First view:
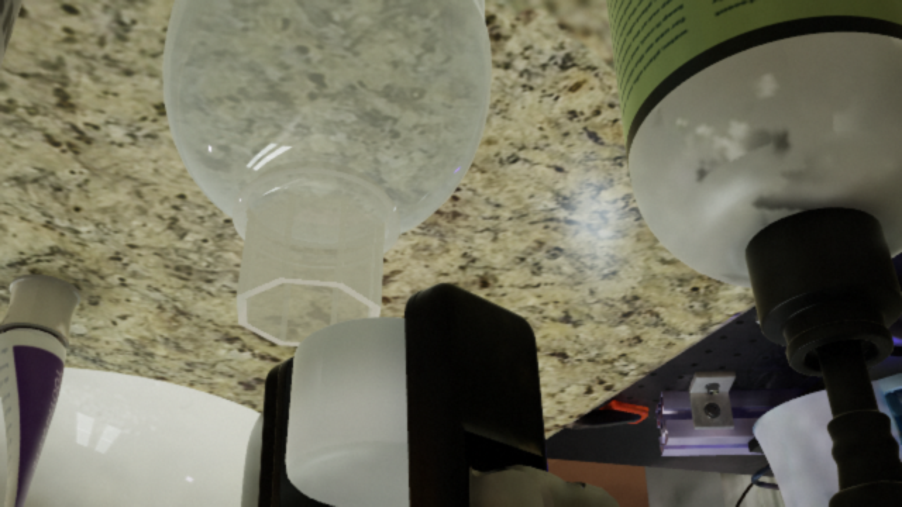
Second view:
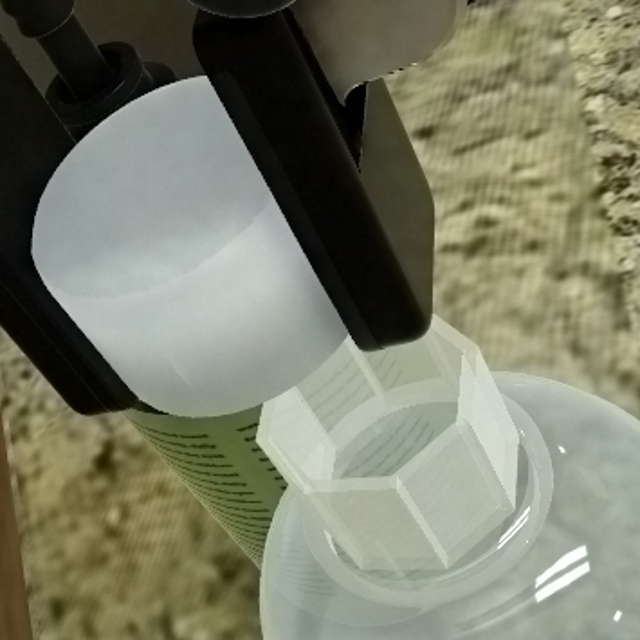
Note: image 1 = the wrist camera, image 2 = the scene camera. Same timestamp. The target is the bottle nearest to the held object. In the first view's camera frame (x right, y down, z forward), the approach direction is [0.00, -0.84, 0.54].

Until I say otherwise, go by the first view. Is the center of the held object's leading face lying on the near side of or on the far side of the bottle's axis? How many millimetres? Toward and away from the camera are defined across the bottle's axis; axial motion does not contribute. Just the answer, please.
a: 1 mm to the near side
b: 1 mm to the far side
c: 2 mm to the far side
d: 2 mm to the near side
d
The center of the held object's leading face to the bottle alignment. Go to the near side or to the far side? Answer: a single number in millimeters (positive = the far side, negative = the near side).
2
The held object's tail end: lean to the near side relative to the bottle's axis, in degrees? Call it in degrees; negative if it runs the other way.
0
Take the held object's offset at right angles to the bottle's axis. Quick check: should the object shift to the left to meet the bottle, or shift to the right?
It should shift to the left.
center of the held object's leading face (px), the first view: [390, 362]
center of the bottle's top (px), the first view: [308, 315]
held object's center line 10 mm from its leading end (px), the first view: [388, 424]
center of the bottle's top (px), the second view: [364, 394]
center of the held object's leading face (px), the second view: [239, 300]
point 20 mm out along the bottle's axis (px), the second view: [285, 265]
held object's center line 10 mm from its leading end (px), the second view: [196, 237]
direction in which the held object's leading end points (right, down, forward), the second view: [0.47, 0.59, 0.66]
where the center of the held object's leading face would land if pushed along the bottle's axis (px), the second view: [272, 349]
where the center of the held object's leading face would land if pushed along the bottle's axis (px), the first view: [392, 313]
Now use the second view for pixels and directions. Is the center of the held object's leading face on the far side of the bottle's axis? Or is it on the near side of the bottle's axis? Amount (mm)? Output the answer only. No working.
12 mm to the far side
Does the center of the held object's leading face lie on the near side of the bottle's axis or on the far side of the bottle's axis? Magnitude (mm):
12 mm to the far side
